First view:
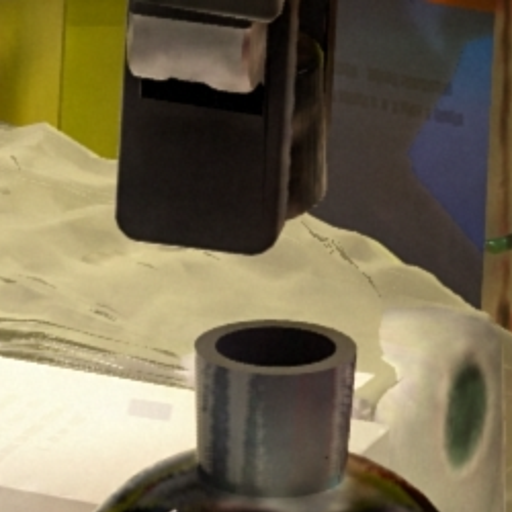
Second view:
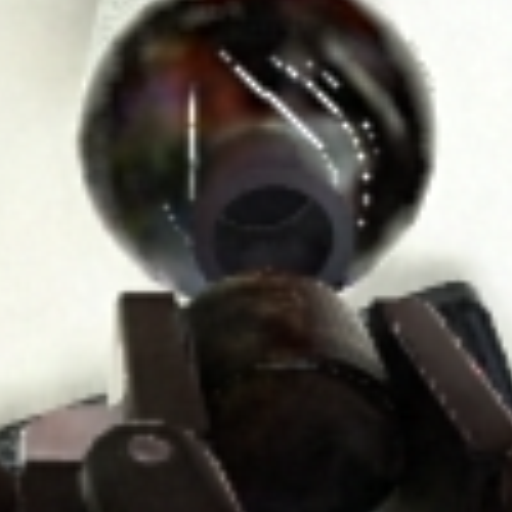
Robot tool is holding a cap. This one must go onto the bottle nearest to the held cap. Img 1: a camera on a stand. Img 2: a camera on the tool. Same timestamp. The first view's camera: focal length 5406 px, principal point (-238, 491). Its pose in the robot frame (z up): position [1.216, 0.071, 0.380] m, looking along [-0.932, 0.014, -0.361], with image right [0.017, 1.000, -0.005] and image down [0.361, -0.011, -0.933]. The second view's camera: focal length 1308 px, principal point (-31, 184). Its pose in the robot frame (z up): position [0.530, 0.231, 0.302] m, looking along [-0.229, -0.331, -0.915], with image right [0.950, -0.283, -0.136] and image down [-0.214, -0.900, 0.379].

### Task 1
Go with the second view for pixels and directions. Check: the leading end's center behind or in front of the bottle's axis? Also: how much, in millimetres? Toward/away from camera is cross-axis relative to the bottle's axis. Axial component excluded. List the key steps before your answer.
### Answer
The second view: leading end at (261, 362), bottle at (272, 240)
The first view: leading end at (227, 191), bottle at (275, 346)
Let g be the gap along the axis, d the offset away from the second view's camera, and s the offset to the right in the second view
s ≈ -3.9 mm
In the second view it looks 15.0 mm out along the axis: 0.42 g + 0.91 d + 0.02 s = 15.0
In the first view it looks 20.6 mm out along the axis: 0.94 g - 0.02 d - 0.33 s = 20.6
Solving: g = 20.7 mm, d = 7.0 mm
Answer: 7.0 mm behind
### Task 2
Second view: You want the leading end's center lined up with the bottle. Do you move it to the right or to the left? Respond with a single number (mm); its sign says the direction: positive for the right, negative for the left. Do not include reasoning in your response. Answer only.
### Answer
3.9
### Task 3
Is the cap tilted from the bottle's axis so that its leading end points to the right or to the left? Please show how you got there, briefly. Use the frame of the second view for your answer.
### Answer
Leading end at (261, 362)
20 mm back along its center line: (291, 457)
If it were straight, that would be at (273, 451)
The difference has a component of 17.1 px to the right
At about 9.06 px/mm, that's 17.1 / 9.06 = 1.9 mm
Its tail end leans asin(1.9 / 20) = 5° that way, so its leading end points to the left
Answer: Left
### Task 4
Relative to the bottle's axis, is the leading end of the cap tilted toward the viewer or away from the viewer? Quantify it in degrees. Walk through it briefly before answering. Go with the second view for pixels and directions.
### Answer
If it were straight, the cap would be seen about 30° from end-on
It's seen about 33° from end-on
Its tail end leans 33 - 30 = 3° away from the viewer, so its leading end points toward the viewer
Answer: 3° toward
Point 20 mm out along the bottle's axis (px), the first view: (279, 205)
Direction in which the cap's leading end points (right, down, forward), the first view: [0.06, 0.89, 0.44]
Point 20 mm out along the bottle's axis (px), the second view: (284, 307)
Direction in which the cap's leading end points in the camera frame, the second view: [0.03, -0.41, 0.91]
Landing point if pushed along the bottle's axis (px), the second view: (251, 288)
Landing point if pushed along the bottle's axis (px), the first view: (223, 335)
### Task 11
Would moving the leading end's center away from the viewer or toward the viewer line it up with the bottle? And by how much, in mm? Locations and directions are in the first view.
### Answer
3.6 mm toward
